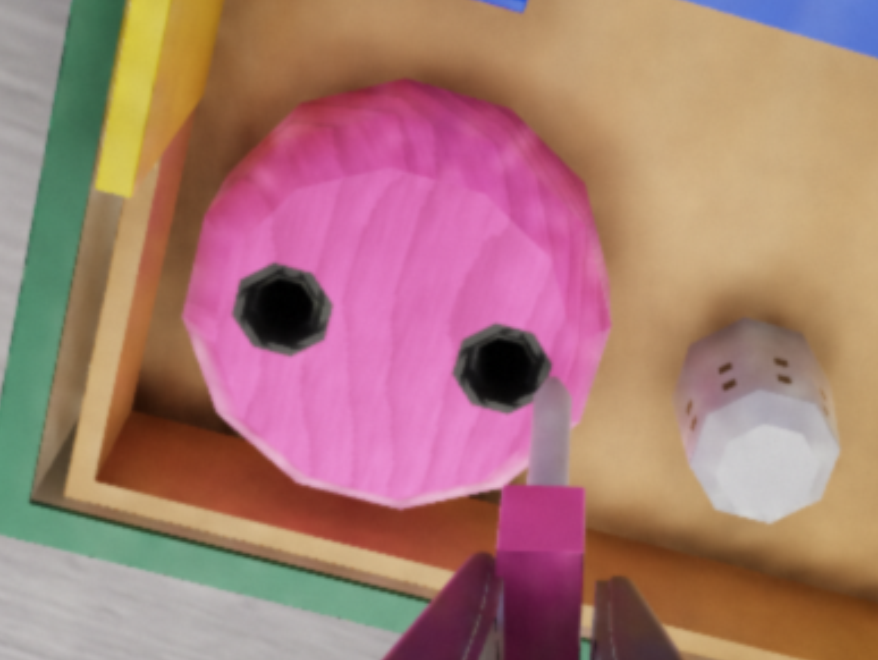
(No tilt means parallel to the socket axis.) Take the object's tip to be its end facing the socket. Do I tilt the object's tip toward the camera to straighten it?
No.
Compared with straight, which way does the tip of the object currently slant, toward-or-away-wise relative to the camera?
Toward the camera
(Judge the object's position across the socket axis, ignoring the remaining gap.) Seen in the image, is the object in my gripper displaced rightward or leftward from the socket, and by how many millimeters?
Rightward, 6 mm
